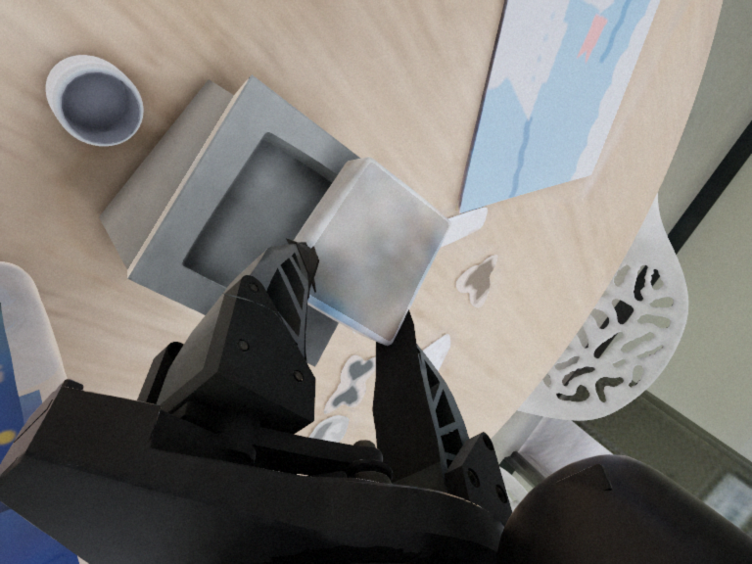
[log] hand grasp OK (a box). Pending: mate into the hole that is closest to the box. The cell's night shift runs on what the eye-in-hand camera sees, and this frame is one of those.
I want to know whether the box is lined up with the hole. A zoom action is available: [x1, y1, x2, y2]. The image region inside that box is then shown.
[100, 70, 560, 530]
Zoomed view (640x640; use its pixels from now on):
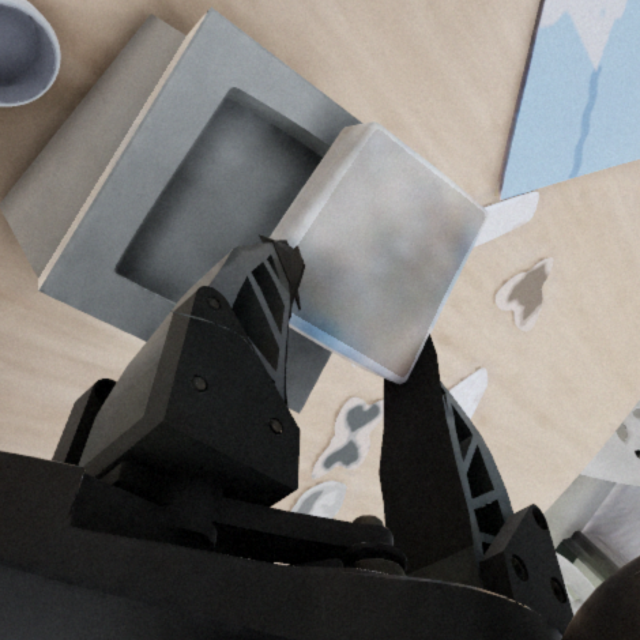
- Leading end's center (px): [351, 249]
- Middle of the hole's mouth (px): [253, 220]
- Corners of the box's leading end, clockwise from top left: [341, 117], [448, 214], [361, 373], [233, 291]
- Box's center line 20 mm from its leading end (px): [386, 250]
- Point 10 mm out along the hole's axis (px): [263, 220]
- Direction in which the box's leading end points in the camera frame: [-0.54, -0.09, 0.83]
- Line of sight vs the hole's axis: 17 deg
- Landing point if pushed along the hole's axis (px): [344, 248]
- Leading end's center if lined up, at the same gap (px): [258, 220]
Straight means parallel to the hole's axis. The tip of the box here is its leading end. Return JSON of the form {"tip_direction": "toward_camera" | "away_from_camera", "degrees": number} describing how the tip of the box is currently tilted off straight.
{"tip_direction": "toward_camera", "degrees": 5}
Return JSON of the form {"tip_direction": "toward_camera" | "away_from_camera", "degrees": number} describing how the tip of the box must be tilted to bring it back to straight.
{"tip_direction": "away_from_camera", "degrees": 5}
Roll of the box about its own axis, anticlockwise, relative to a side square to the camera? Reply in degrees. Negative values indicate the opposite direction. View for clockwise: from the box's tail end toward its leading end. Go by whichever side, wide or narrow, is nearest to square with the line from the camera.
-31
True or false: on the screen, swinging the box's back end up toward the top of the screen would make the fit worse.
True
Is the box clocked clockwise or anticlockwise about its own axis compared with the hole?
Clockwise
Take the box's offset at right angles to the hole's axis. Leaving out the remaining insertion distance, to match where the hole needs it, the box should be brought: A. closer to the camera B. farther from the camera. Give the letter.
A
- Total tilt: 5 deg
